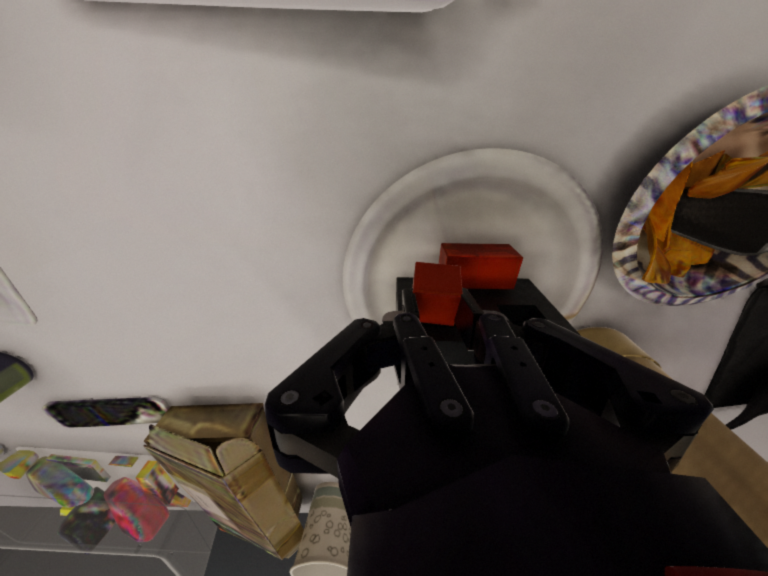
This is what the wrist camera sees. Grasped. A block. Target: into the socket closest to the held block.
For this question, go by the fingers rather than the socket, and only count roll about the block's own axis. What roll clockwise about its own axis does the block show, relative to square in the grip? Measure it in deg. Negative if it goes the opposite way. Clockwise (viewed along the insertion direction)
7.4
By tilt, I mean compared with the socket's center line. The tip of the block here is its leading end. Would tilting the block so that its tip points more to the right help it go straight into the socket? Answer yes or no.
yes
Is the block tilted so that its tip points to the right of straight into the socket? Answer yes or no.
no
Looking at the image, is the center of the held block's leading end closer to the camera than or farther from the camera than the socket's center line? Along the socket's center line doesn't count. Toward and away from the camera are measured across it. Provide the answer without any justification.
closer
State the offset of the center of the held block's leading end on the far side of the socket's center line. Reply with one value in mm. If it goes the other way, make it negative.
-8.9
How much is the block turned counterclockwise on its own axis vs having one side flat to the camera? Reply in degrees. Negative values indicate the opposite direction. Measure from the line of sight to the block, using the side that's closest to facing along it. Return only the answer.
7.8
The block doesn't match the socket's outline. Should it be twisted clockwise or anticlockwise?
anticlockwise
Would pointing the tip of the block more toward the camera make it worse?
No
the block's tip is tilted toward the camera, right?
no
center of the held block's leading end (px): (431, 307)
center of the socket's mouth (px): (441, 315)
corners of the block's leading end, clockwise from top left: (412, 290), (452, 295), (453, 326), (409, 321)
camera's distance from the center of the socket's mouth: 20.3 cm
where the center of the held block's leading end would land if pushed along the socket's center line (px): (430, 320)
